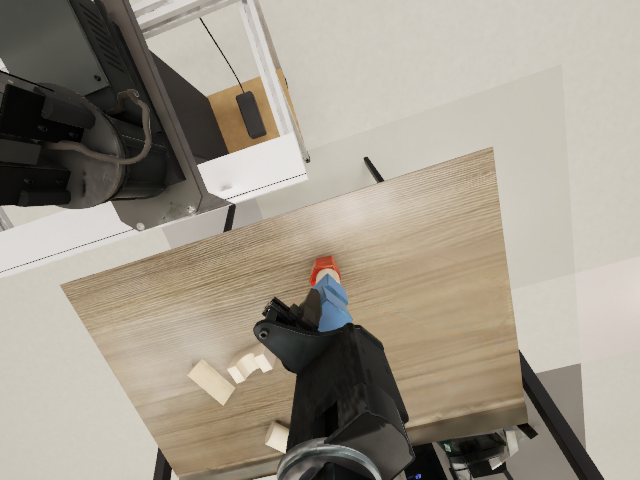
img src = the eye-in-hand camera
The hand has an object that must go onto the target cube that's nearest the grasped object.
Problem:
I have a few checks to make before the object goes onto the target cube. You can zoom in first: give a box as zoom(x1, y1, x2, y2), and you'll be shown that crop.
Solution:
zoom(270, 250, 370, 350)
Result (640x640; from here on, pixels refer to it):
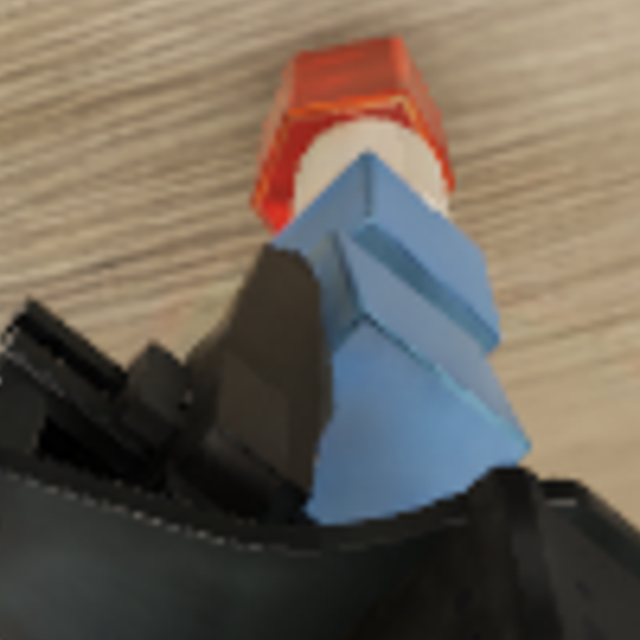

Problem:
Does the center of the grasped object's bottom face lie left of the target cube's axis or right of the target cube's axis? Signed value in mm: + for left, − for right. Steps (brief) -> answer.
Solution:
Leading end at (341, 360), target cube at (371, 344)
Gap along the axis ≈ 5.8 mm
Pushed straight on, it lands at (341, 340)
Its miss has a component of 29.9 px left
Scale that way ≈ 6.65 px/mm
Offset = 29.9 / 6.65 = 4.5 mm
Final answer: 4.5

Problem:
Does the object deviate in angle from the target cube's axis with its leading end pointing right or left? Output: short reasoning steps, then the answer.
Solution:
Leading end at (341, 360)
20 mm back along its center line: (361, 432)
If it were straight, that would be at (340, 440)
The difference has a component of 21.0 px right
At about 7.61 px/mm, that's 21.0 / 7.61 = 2.8 mm
Its tail end leans asin(2.8 / 20) = 8° that way, so its leading end points left
Final answer: Left

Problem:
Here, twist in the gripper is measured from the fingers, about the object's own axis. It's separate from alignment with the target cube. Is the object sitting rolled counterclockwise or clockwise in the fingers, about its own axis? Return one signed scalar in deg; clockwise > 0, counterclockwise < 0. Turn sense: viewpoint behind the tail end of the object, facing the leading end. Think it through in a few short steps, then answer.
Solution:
Across its leading end, its midline runs from (272, 436) to (410, 284)
Square in the fingers, that would run from (272, 436) to (410, 284)
So it's rolled about 0°
Final answer: 0

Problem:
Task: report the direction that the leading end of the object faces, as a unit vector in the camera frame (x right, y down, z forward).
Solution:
[-0.12, -0.16, 0.98]

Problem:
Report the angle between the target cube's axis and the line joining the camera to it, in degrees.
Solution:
29

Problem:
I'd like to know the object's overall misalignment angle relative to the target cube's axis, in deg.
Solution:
9
